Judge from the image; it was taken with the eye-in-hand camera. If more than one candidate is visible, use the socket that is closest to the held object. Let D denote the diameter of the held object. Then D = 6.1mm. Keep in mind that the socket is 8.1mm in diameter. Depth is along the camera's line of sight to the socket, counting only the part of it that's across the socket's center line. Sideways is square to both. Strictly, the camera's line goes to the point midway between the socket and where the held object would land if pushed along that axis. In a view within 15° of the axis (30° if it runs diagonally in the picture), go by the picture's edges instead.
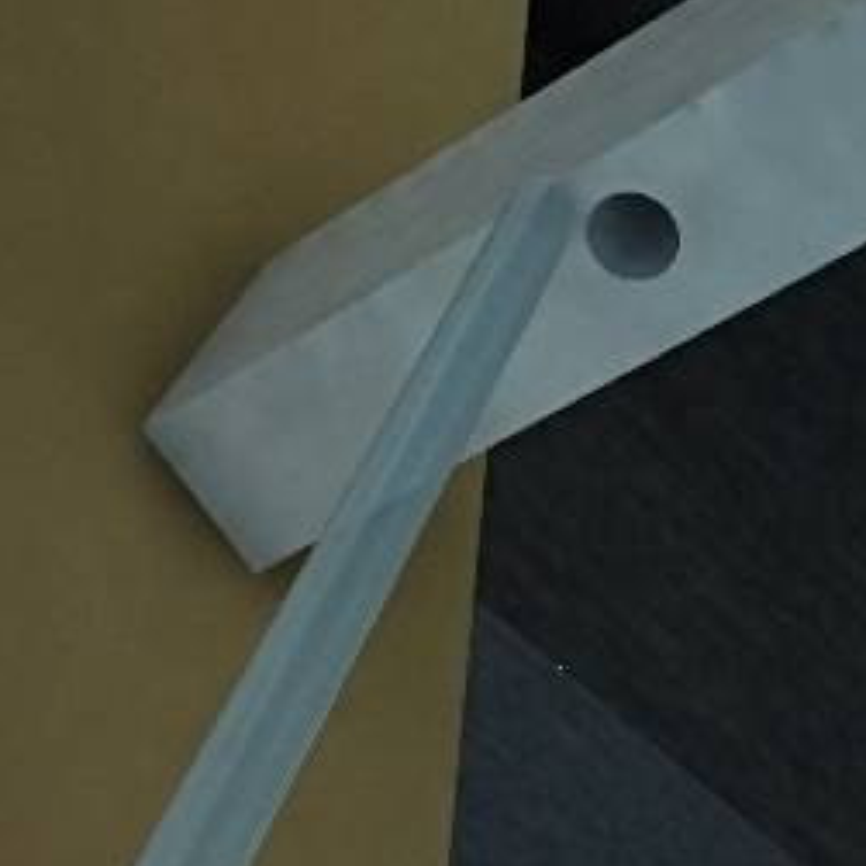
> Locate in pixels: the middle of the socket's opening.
(632, 236)

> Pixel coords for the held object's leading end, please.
(544, 209)

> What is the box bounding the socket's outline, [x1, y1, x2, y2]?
[585, 192, 679, 280]

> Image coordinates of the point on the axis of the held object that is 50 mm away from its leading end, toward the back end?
(384, 508)

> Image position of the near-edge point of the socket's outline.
(655, 199)

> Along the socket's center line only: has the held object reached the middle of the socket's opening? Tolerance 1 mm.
yes

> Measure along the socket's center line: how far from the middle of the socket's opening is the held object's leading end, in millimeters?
0.2 mm

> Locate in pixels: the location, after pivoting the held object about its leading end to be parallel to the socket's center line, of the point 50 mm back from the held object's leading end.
(362, 502)

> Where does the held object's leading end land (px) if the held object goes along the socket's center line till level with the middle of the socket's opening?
(545, 208)

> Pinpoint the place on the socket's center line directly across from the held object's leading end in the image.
(631, 237)

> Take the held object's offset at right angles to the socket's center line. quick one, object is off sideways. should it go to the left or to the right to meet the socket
to the right

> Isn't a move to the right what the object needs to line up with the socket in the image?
Yes

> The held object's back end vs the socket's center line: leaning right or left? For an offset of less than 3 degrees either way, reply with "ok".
ok

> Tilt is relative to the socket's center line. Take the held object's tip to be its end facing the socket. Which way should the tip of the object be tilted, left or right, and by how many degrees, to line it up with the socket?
Right, 1.8 degrees

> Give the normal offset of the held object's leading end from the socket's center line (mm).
7.8 mm
